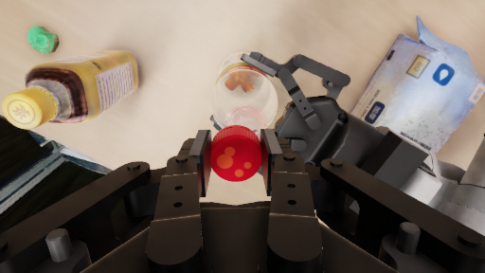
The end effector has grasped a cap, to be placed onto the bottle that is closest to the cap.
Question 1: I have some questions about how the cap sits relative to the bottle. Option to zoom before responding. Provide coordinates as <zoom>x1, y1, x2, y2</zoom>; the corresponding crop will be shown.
<zoom>200, 90, 300, 190</zoom>
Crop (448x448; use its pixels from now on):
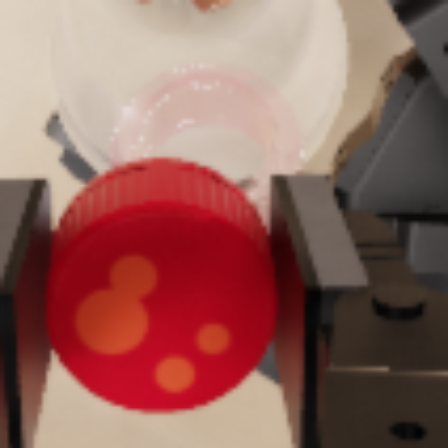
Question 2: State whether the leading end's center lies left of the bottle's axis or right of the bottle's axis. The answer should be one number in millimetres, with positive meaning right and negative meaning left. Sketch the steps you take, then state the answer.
Leading end at (160, 261), bottle at (209, 190)
Gap along the axis ≈ 32.8 mm
Pushed straight on, it lands at (157, 173)
Its miss has a component of 50.8 px left
Scale that way ≈ 6.31 px/mm
Offset = 50.8 / 6.31 = 8.1 mm
=> -8.1
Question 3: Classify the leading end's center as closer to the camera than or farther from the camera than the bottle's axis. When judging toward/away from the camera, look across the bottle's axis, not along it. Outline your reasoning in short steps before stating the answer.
Leading end at (160, 261), bottle at (209, 190)
Gap along the axis ≈ 32.8 mm
Pushed straight on, it lands at (157, 173)
Its miss has a component of 22.6 px closer to the camera
Scale that way ≈ 5.93 px/mm
Offset = 22.6 / 5.93 = 3.8 mm
=> Closer
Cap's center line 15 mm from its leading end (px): (162, 313)
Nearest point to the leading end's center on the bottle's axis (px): (223, 281)
